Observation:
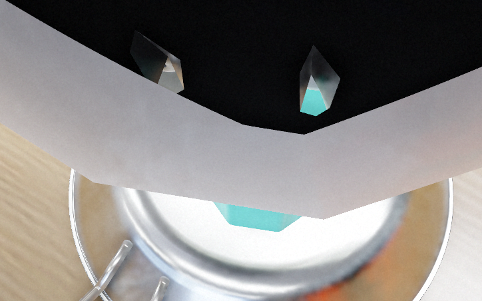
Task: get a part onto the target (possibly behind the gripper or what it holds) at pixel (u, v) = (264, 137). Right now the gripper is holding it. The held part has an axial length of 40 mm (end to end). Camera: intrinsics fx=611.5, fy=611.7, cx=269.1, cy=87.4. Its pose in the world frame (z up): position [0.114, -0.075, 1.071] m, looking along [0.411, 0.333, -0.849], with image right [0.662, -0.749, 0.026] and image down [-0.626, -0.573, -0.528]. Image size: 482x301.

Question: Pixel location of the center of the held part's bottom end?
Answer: (265, 172)

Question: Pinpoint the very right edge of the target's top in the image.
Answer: (403, 144)

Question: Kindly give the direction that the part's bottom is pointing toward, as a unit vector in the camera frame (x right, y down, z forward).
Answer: [-0.04, 0.53, 0.85]

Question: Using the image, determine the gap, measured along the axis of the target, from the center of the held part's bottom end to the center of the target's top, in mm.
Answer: 3.0 mm

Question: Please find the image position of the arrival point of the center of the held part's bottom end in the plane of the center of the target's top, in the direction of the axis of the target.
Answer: (265, 176)

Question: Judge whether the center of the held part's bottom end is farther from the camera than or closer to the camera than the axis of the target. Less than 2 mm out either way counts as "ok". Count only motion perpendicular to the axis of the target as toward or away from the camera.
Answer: Closer

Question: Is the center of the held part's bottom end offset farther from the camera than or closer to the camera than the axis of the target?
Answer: Closer

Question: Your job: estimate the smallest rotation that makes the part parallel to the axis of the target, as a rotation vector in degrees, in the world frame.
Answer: [0, -1, 0]

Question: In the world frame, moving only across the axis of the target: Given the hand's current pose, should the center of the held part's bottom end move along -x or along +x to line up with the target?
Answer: +x
